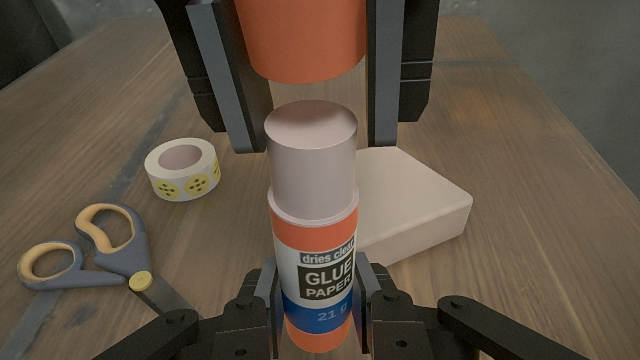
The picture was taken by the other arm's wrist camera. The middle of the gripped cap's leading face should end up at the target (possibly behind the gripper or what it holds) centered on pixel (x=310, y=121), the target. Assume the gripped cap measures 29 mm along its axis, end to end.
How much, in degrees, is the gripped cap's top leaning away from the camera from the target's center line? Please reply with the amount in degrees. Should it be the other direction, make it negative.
-8
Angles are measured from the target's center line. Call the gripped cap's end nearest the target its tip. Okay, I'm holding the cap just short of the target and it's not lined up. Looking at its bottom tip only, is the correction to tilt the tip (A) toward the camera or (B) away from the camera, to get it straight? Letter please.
A
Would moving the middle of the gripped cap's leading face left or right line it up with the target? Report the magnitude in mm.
Right, 0.1 mm
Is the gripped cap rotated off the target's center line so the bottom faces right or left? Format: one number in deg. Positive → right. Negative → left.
5
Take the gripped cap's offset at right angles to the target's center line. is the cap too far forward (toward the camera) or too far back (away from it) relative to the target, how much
too far back, 3.1 mm
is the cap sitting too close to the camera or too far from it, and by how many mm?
too far from the camera, 3.1 mm
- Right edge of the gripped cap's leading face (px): [366, 43]
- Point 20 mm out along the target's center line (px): [307, 43]
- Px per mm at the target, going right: 3.9
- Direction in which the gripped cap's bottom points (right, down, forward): [0.10, 0.65, 0.75]
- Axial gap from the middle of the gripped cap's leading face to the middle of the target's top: 17.2 mm
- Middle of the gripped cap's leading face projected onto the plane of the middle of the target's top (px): [310, 115]
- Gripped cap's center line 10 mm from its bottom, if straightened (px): [306, 4]
